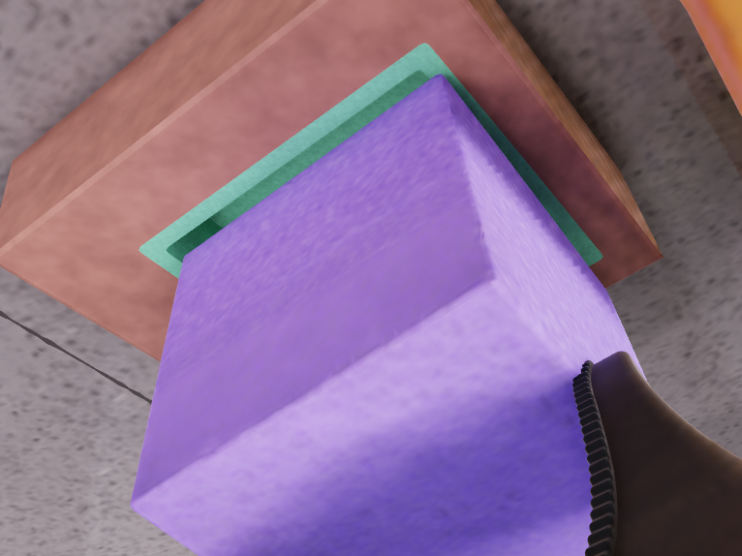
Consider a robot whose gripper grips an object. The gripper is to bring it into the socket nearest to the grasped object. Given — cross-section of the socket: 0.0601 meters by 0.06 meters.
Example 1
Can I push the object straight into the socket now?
Not yet. Tilt the object's back end 2° to the right and 11° further from the camera, pivoting on its leading end. Shift the object 2.9 mm to the left. Then push it straight in.

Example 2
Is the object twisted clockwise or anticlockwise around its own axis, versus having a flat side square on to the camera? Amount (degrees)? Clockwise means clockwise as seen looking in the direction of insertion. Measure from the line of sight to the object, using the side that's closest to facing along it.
anticlockwise, 30°
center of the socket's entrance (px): [382, 253]
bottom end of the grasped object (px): [401, 274]
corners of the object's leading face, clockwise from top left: [181, 256], [439, 69], [609, 290], [372, 428]
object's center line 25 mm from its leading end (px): [412, 359]
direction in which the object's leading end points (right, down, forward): [-0.05, -0.58, 0.81]
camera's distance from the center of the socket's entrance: 17.6 cm
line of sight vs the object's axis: 36°
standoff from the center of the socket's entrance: 6.9 mm
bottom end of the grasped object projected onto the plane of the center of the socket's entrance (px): [396, 249]
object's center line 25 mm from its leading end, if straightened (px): [422, 376]
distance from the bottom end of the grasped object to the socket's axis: 2.9 mm
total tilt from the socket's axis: 11°
